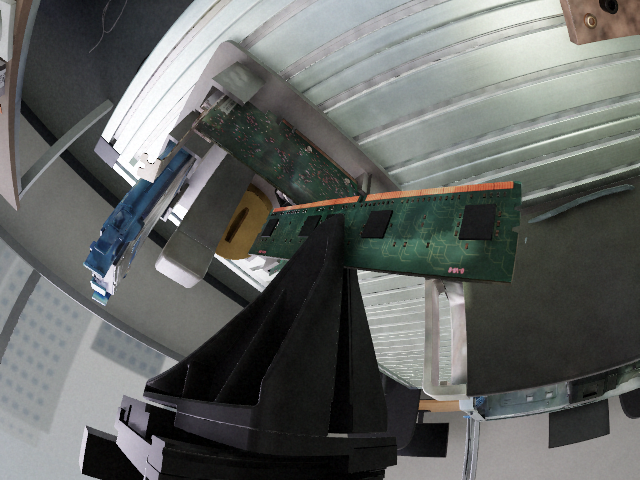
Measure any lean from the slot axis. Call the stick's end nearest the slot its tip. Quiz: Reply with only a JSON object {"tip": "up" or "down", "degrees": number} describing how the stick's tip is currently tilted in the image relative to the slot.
{"tip": "down", "degrees": 4}

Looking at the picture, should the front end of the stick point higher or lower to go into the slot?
higher

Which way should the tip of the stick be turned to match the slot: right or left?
Right

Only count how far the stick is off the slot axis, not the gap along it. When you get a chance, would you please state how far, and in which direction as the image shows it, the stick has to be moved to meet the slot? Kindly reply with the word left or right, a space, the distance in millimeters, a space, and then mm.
right 3.2 mm

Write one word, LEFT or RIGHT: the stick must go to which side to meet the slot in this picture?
RIGHT
